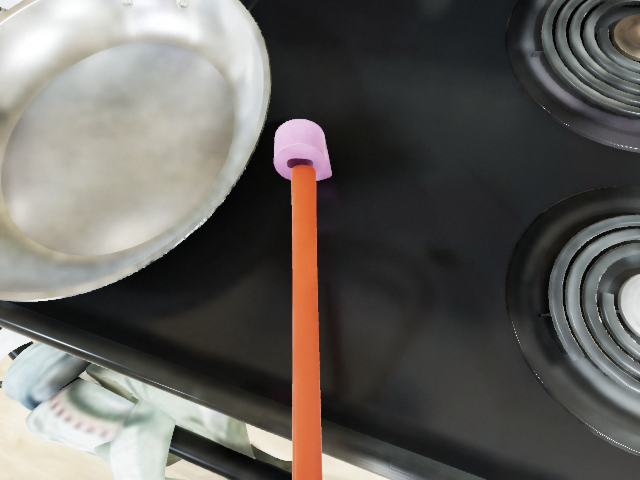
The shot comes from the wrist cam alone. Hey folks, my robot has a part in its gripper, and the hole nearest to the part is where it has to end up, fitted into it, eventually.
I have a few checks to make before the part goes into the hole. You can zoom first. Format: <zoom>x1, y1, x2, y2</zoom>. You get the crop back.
<zoom>260, 140, 360, 240</zoom>
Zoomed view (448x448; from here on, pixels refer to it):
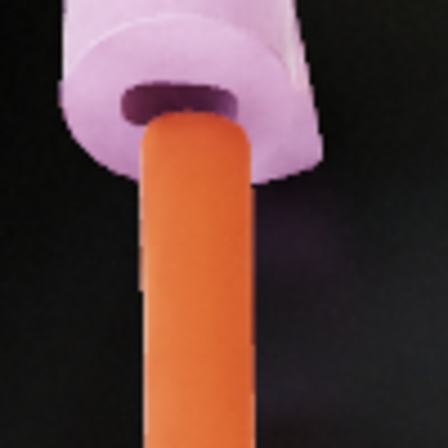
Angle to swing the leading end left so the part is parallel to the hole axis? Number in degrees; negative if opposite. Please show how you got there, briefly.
Leading end at (195, 120)
50 mm back along its center line: (198, 408)
If it were straight, that would be at (199, 395)
The difference has a component of 0.8 px left
At about 7.53 px/mm, that's 0.8 / 7.53 = 0.1 mm
Its back end leans asin(0.1 / 50) = 0° that way
Answer: 0
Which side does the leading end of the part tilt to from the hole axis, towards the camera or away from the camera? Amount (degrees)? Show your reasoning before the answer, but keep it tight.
Leading end at (195, 120)
50 mm back along its center line: (198, 408)
If it were straight, that would be at (199, 395)
The difference has a component of 13.0 px away from the camera
At about 4.3 px/mm, that's 13.0 / 4.3 = 3.0 mm
Its back end leans asin(3.0 / 50) = 3° that way, so its leading end points towards the camera
Answer: towards, 3°
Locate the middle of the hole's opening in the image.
(179, 107)
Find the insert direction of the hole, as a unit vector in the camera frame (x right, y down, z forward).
[-0.04, -0.84, 0.55]
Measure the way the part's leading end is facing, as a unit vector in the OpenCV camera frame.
[-0.03, -0.87, 0.50]
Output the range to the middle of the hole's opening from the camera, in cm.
25.0 cm
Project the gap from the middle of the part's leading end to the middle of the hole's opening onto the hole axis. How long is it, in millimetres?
2.8 mm
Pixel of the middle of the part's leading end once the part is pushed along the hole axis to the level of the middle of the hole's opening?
(194, 107)
